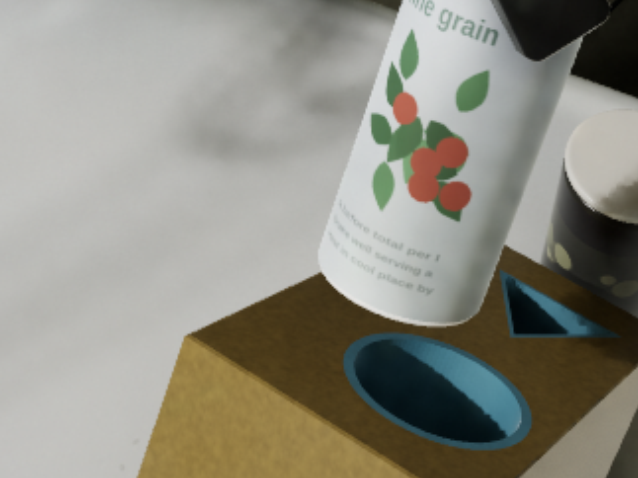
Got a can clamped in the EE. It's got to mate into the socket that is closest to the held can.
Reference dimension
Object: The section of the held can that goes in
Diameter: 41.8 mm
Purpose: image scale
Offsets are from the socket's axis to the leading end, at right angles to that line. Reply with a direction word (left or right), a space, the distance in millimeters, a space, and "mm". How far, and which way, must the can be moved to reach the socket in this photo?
right 18.6 mm
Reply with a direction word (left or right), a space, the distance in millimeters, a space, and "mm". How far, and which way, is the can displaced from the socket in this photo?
left 18.6 mm
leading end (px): (397, 284)
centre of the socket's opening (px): (438, 388)
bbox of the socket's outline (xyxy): [354, 339, 521, 442]
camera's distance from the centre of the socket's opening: 36.2 cm
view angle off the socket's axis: 62°
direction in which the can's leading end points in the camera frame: [-0.34, 0.89, 0.30]
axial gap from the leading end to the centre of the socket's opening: 21.3 mm
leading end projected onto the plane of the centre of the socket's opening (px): (368, 358)
